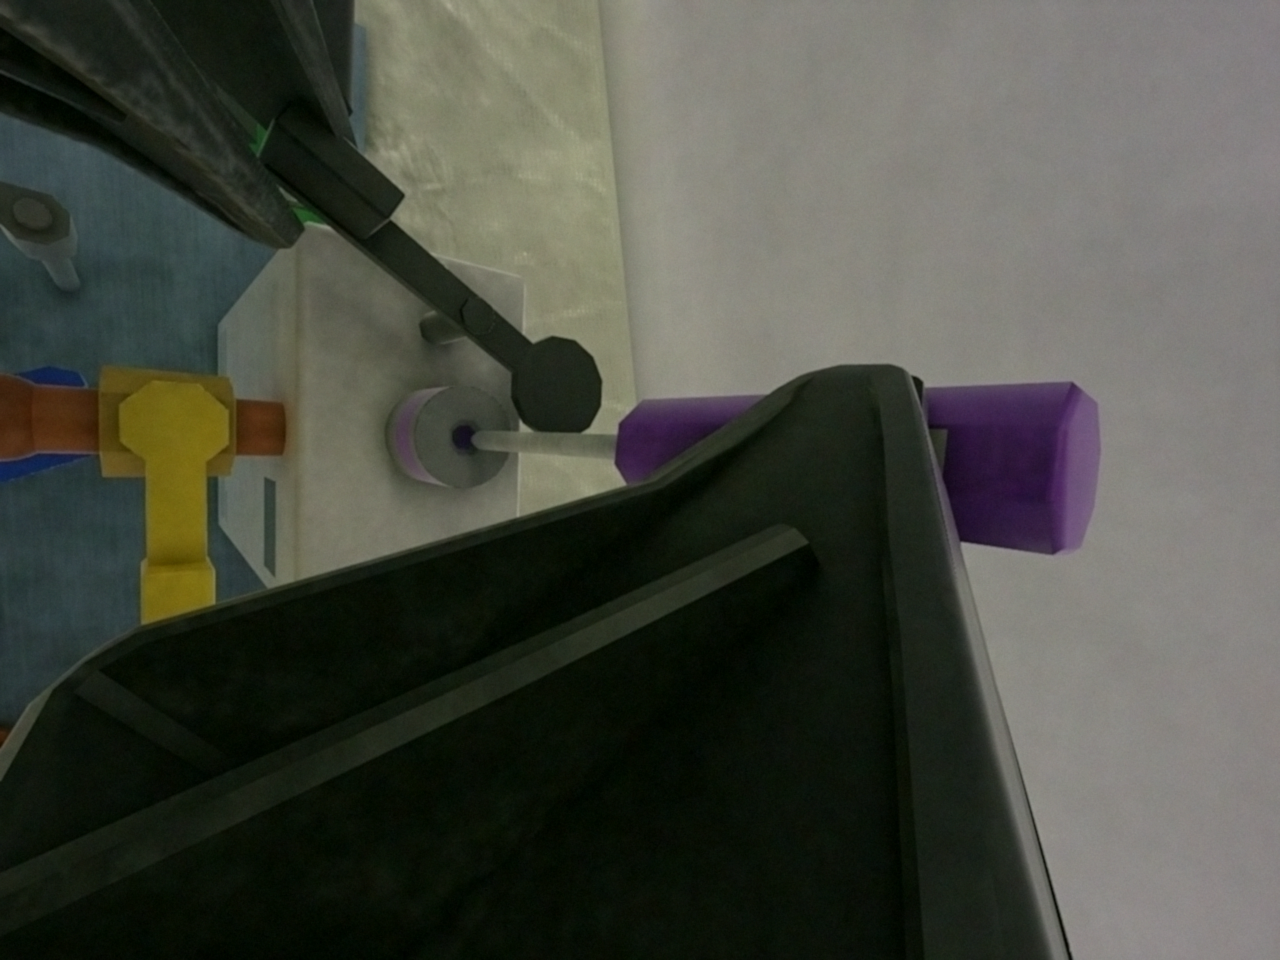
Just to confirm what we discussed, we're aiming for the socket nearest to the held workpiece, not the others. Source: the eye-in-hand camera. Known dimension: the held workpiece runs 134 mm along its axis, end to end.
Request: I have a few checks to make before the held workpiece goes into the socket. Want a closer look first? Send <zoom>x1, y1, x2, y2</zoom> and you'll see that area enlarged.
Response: <zoom>410, 390, 510, 490</zoom>
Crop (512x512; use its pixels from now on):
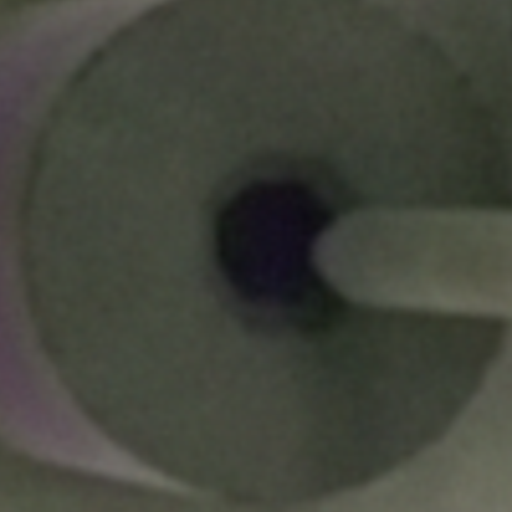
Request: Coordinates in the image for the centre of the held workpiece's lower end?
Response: [334, 254]
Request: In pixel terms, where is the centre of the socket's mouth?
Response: [288, 243]
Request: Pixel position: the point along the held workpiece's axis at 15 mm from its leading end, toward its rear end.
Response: [470, 261]
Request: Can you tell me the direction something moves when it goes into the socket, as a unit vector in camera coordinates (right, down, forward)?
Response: [-0.66, -0.08, 0.75]
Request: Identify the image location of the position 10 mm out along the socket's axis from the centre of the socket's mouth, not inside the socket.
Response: [372, 247]
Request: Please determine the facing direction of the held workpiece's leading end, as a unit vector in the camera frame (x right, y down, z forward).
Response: [-0.67, -0.08, 0.74]
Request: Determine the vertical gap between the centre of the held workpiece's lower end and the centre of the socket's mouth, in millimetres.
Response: 0.9 mm
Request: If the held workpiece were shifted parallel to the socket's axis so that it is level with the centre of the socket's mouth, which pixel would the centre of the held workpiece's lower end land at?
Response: [327, 254]
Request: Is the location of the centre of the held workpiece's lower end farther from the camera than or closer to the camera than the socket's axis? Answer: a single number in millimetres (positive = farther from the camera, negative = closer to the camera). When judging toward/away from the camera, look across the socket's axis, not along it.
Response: 2.2
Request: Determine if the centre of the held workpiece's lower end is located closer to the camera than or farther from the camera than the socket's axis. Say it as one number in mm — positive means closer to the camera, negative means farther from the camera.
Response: -2.2
